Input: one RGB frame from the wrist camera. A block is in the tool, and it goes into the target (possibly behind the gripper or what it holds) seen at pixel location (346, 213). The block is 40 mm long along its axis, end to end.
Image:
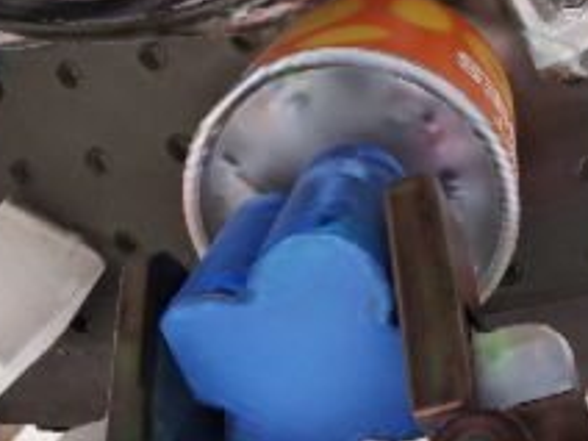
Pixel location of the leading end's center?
(343, 256)
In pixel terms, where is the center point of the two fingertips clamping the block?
(295, 246)
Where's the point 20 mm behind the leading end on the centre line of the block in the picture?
(326, 307)
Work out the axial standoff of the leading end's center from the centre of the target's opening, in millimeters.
9.5
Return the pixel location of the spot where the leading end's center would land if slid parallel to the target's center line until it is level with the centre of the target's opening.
(351, 232)
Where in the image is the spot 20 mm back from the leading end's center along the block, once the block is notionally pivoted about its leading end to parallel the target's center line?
(324, 315)
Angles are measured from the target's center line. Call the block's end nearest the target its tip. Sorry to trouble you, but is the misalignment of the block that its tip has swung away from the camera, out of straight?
Yes
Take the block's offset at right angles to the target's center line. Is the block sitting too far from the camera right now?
Yes
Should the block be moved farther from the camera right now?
No
